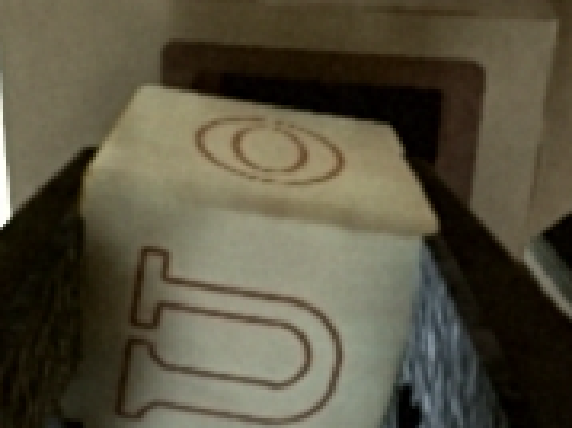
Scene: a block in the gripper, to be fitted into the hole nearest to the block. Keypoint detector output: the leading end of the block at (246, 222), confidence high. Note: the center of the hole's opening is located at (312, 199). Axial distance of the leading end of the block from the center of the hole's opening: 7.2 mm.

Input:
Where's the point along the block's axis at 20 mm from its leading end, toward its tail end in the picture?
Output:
(239, 300)
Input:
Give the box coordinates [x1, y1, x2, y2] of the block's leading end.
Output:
[105, 80, 396, 345]
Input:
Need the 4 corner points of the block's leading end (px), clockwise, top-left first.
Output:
(139, 80), (396, 122), (343, 345), (105, 305)
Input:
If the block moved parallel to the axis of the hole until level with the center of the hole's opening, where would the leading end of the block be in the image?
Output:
(257, 195)
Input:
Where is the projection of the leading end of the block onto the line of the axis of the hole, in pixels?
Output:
(305, 226)
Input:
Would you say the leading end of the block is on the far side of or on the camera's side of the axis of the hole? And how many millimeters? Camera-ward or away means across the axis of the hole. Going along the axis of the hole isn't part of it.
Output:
2 mm to the far side
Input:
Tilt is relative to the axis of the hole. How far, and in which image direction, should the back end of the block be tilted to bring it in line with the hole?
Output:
7° to the left
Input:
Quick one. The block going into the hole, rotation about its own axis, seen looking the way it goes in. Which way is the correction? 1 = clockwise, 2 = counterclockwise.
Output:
2
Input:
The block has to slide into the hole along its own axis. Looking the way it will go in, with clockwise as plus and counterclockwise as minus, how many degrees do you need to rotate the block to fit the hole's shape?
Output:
-8°
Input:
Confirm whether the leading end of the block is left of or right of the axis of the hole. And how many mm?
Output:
7 mm left
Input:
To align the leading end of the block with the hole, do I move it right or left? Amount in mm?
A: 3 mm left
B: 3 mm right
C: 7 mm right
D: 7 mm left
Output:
C
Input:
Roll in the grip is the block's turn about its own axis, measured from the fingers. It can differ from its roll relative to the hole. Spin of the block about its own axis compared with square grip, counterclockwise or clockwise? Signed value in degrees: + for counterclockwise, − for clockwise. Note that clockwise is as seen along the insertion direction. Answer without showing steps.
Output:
-7
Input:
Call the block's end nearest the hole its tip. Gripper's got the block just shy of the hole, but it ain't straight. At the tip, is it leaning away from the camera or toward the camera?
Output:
Away
